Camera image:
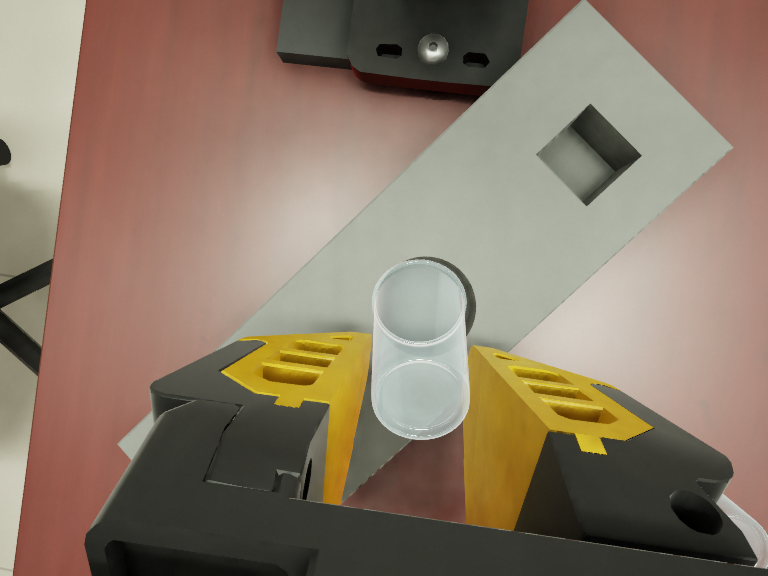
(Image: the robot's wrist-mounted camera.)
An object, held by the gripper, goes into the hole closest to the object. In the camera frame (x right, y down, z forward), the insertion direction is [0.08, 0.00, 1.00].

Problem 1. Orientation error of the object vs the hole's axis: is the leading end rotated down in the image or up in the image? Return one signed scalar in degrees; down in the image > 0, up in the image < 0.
-23
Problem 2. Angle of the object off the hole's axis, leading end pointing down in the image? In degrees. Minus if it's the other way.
-23
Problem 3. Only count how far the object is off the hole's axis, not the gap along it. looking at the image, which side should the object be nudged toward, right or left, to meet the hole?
right
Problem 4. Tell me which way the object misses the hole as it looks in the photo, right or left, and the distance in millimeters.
Left, 2 millimeters
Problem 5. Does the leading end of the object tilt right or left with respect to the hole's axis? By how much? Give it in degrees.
left, 1°
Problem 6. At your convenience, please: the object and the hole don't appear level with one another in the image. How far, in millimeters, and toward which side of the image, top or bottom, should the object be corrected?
Toward the bottom, 1 mm
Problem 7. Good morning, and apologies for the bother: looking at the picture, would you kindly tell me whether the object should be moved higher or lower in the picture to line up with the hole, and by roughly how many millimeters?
Lower, by 1 mm
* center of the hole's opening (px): (425, 306)
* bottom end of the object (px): (418, 303)
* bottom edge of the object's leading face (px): (418, 344)
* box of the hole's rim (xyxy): [375, 256, 475, 356]
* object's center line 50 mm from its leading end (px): (420, 388)
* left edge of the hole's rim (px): (375, 306)
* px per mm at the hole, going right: 2.8
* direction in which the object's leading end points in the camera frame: [0.06, -0.39, 0.92]
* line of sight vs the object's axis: 25°
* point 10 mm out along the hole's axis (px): (425, 307)
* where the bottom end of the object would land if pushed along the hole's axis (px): (419, 302)
